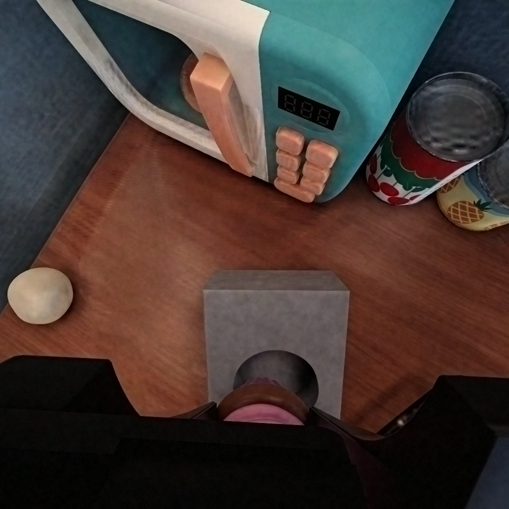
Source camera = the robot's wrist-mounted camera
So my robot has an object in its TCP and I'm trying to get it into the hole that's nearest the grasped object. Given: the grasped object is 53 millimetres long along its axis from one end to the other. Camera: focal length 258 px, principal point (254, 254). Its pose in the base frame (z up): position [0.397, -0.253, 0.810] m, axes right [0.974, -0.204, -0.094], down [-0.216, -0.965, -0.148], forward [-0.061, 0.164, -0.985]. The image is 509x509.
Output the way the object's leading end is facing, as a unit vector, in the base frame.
[0.02, 0.37, -0.93]
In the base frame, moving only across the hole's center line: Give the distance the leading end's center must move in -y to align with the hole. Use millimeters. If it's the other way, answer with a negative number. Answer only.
2
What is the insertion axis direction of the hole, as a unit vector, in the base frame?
[0.03, 0.36, -0.93]
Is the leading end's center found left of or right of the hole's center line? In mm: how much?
left, 8 mm
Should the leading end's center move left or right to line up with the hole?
right
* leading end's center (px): (262, 395)
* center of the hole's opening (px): (275, 388)
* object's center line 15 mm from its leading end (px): (262, 415)
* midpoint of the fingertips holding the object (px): (261, 411)
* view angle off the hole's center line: 39.8 deg
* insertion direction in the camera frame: [0.04, -0.21, 0.98]
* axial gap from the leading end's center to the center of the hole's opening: 6 mm
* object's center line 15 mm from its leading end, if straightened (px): (261, 415)
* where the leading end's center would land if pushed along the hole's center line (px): (262, 388)
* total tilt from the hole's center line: 0.9 deg
